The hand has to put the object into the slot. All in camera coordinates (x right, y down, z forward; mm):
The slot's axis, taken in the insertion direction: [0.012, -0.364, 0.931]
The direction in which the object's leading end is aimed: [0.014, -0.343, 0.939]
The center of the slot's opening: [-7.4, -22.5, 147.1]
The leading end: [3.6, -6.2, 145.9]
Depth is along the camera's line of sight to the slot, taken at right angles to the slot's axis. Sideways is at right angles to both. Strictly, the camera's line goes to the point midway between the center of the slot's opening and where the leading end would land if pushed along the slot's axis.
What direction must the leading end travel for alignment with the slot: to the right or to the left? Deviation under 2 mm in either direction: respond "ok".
Left
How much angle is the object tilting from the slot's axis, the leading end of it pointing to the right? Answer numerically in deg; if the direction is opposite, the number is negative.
0
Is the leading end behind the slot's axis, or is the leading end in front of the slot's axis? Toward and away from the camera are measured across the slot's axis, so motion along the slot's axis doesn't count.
Behind
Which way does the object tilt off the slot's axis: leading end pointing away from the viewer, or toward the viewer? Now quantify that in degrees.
Away, 1 degree
